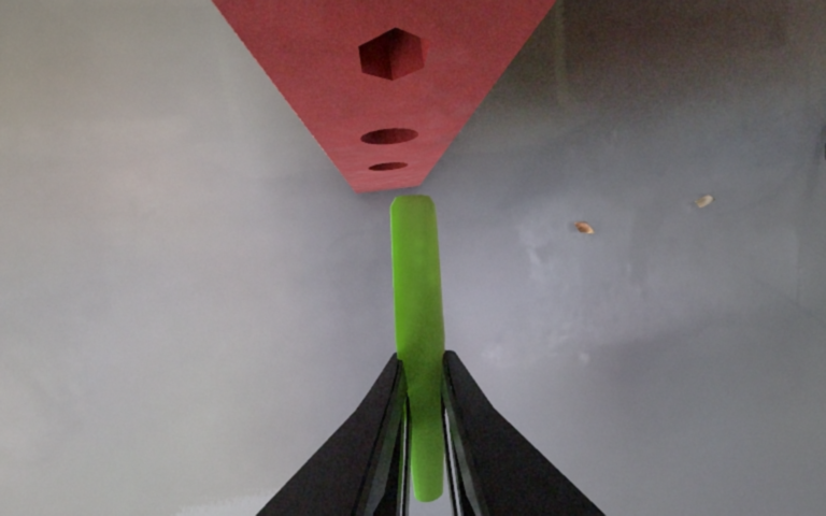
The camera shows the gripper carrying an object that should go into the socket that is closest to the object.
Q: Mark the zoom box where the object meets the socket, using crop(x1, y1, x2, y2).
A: crop(250, 80, 610, 440)
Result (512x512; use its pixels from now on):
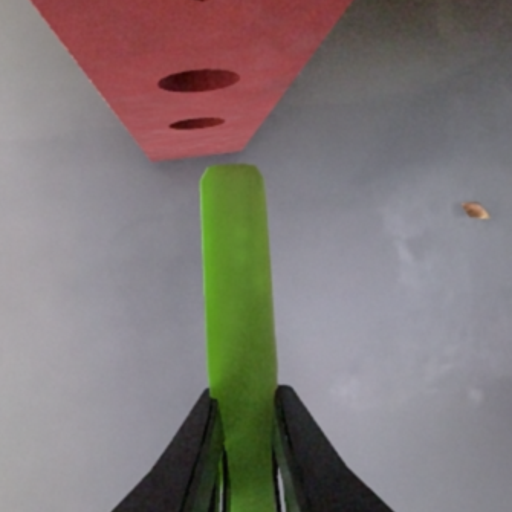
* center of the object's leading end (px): [231, 167]
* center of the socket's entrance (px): [199, 81]
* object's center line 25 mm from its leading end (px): [237, 270]
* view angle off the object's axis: 80°
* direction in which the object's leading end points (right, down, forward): [-0.06, -1.00, -0.06]
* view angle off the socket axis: 71°
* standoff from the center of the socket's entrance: 22.2 mm
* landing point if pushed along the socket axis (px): [218, 70]
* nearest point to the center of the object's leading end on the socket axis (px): [212, 172]
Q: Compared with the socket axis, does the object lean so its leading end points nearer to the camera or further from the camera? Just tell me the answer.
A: further
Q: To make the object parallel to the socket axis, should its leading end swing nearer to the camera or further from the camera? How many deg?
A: nearer, 3°
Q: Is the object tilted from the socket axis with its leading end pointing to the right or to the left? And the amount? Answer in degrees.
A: right, 5°
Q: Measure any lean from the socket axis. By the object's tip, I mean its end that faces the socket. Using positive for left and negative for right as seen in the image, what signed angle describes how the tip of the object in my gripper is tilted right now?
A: -5°
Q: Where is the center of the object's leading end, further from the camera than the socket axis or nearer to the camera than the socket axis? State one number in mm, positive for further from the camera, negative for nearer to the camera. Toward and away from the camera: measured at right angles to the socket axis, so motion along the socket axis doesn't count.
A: -5.4
